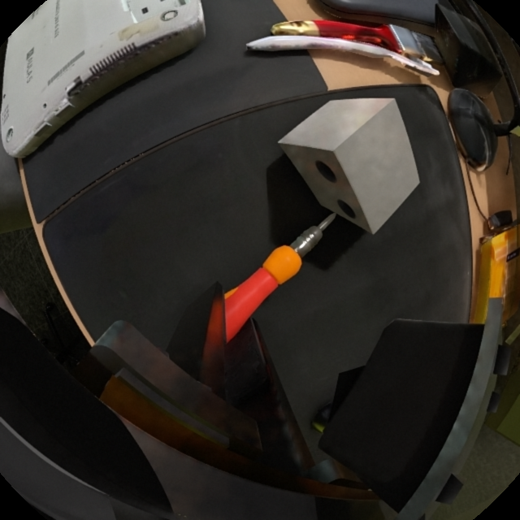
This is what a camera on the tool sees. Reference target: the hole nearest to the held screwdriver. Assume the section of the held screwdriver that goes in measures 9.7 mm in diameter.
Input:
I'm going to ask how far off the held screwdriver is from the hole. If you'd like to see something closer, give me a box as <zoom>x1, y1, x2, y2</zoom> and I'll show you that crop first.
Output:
<zoom>270, 180, 370, 280</zoom>
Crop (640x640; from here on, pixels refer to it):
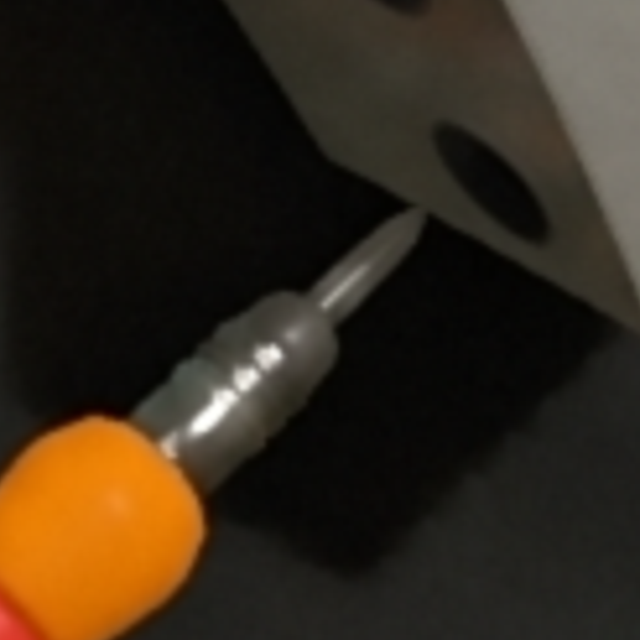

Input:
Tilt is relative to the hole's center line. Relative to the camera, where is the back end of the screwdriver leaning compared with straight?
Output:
Toward the camera

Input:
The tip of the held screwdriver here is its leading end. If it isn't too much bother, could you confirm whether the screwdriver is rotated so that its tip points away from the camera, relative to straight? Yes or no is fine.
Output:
Yes

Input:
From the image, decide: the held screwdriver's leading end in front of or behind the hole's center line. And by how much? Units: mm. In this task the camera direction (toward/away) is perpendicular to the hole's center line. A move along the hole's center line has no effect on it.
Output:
2.0 mm behind
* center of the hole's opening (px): (491, 184)
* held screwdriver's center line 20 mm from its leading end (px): (277, 352)
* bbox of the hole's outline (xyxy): [436, 125, 548, 242]
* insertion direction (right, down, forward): [0.72, -0.69, -0.09]
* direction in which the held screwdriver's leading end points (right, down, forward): [0.73, -0.67, 0.13]
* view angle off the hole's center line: 71 degrees
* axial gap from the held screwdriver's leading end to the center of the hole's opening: 5.8 mm
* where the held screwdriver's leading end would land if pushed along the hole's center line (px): (466, 168)
